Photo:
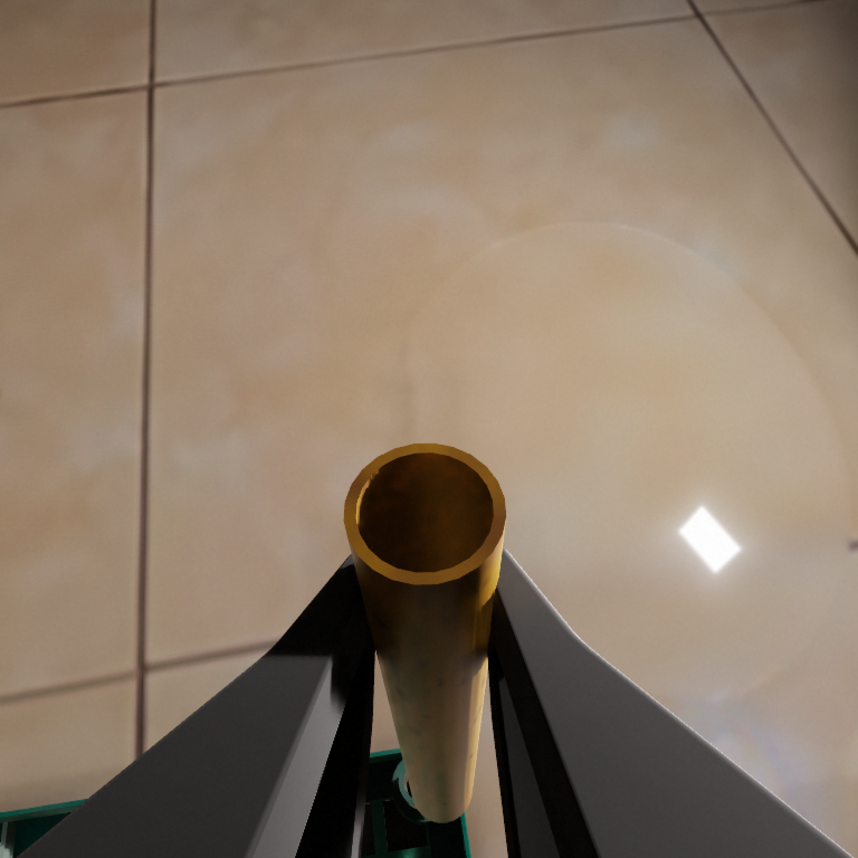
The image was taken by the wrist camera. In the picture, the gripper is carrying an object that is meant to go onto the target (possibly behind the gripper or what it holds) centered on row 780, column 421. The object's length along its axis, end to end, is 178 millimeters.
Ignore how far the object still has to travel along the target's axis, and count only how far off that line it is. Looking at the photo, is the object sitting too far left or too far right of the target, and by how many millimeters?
Too far right, 7.1 mm
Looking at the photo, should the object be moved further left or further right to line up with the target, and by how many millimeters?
Further left, 7.1 mm
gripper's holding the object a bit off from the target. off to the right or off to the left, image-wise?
to the right
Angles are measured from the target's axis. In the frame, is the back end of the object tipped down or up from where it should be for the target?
up
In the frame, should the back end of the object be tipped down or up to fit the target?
down
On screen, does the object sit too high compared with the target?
No
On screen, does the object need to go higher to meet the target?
Yes
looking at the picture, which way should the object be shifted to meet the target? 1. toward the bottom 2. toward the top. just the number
2
